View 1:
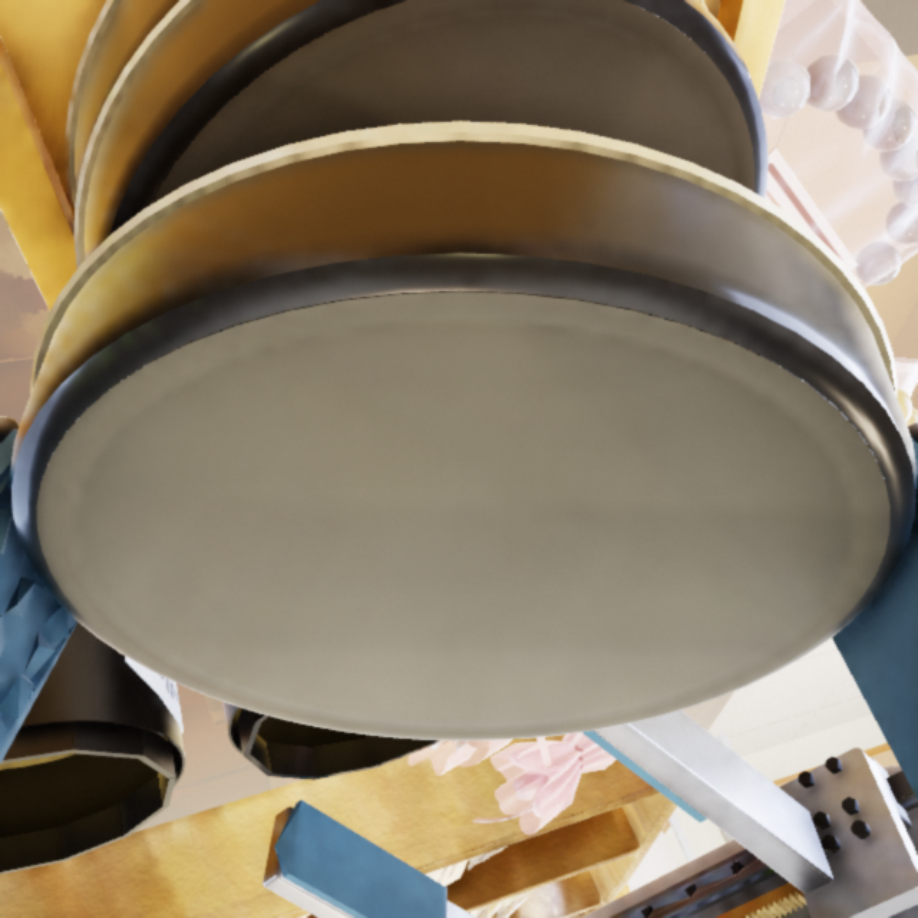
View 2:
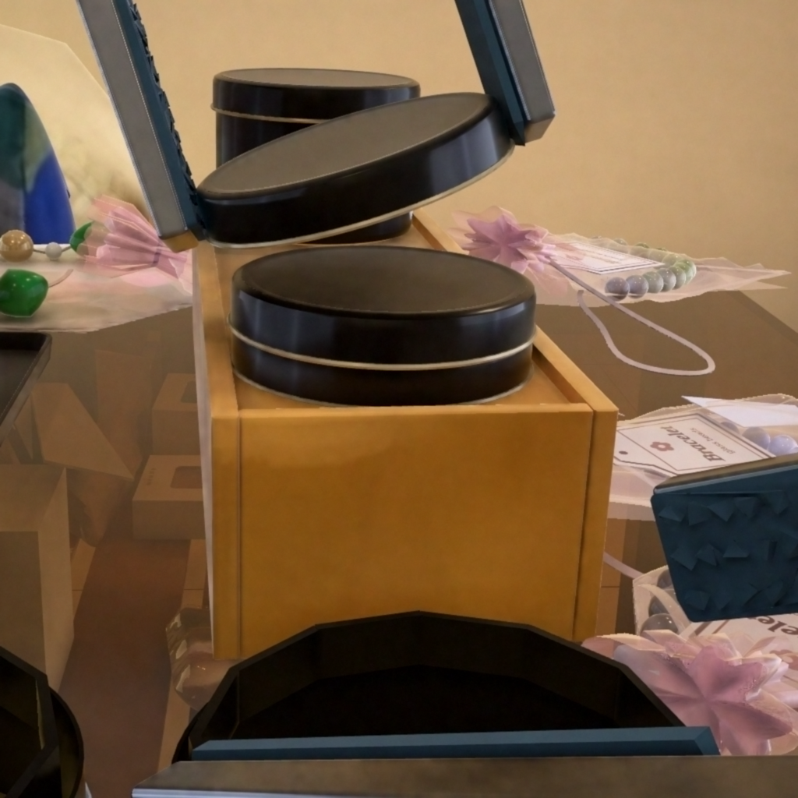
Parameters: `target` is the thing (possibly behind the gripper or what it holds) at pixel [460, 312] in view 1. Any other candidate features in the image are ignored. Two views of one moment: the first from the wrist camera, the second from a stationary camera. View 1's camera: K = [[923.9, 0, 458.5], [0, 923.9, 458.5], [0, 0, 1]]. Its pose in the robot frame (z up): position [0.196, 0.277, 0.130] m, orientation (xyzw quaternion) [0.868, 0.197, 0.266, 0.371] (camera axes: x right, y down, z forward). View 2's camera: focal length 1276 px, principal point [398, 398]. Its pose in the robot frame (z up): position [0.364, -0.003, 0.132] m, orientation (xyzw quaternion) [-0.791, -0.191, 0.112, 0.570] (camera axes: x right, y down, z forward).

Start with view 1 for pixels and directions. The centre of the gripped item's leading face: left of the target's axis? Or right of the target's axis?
Left
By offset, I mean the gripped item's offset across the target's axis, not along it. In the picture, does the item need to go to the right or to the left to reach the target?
It needs to go to the right.
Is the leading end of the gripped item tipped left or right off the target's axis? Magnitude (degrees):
Right, 18°
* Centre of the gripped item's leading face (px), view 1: [462, 481]
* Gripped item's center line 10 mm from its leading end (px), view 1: [462, 587]
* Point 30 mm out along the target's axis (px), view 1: [583, 568]
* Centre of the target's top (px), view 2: [384, 275]
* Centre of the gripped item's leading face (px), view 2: [359, 188]
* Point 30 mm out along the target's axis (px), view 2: [389, 134]
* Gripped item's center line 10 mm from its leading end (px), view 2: [345, 142]
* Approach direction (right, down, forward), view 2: [-0.04, 0.94, 0.33]
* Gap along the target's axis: 18.8 mm
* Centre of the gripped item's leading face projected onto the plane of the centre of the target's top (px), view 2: [356, 276]
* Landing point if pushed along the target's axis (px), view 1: [400, 330]
